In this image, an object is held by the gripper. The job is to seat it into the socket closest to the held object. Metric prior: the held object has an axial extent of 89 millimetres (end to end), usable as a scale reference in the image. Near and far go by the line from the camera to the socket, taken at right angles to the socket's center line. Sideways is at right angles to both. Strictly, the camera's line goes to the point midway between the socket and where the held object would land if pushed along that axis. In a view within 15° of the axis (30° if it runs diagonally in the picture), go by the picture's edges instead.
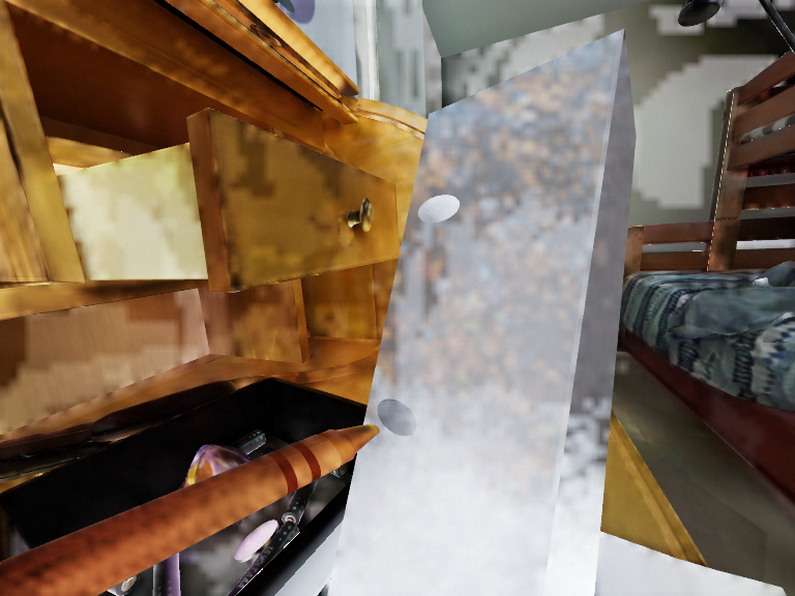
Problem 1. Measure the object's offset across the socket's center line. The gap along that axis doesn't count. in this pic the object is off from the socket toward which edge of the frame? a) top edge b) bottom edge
b
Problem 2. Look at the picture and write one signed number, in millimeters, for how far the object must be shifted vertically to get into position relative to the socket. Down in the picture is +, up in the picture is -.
-2.0 mm
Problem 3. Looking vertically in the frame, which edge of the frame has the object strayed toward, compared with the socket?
The bottom edge
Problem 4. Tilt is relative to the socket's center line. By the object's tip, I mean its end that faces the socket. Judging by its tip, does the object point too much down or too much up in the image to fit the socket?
up
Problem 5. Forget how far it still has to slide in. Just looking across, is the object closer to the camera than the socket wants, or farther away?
farther away
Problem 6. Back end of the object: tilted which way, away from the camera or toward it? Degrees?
Away from the camera, 7°
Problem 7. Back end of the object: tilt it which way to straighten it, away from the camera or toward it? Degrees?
Toward the camera, 7°
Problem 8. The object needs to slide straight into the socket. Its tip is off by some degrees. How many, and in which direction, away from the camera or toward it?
7 degrees, toward the camera.
